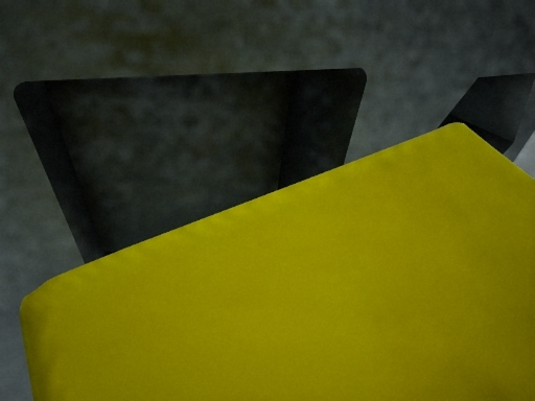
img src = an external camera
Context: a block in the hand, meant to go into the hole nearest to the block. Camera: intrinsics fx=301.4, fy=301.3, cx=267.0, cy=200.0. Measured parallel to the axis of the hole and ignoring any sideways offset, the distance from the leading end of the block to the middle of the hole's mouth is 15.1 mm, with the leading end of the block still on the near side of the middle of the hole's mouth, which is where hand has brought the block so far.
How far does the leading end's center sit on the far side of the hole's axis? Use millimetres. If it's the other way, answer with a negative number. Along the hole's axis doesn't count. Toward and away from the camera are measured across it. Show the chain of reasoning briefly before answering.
Leading end at (269, 271), hole at (231, 212)
Gap along the axis ≈ 15.1 mm
Pushed straight in, it lands at (232, 213)
Its miss has a component of 1.2 px away from the camera
Scale that way ≈ 3.68 px/mm
Offset = 1.2 / 3.68 = 0.3 mm
Answer: +0.3
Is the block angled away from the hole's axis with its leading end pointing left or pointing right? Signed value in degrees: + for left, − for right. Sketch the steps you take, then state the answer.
Leading end at (269, 271)
10 mm back along its center line: (306, 328)
If it were straight, that would be at (303, 325)
The difference has a component of 1.4 px right
At about 7.23 px/mm, that's 1.4 / 7.23 = 0.2 mm
Its tail end leans asin(0.2 / 10) = 1° that way, so its leading end points left
Answer: +1
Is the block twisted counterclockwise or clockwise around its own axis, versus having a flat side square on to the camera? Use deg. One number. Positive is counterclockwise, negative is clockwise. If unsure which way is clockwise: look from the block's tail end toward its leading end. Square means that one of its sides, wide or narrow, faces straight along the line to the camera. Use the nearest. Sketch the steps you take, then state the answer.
Across its leading end, its midline runs from (99, 362) to (370, 216)
Square to the camera, that would run from (130, 366) to (391, 187)
So it's rolled about 24° clockwise
Answer: -24
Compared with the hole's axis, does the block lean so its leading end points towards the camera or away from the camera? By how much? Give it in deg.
Towards, 18°
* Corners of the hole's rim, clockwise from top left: (7, 82), (371, 66), (316, 262), (115, 335)
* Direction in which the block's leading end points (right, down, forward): [-0.54, -0.73, 0.42]
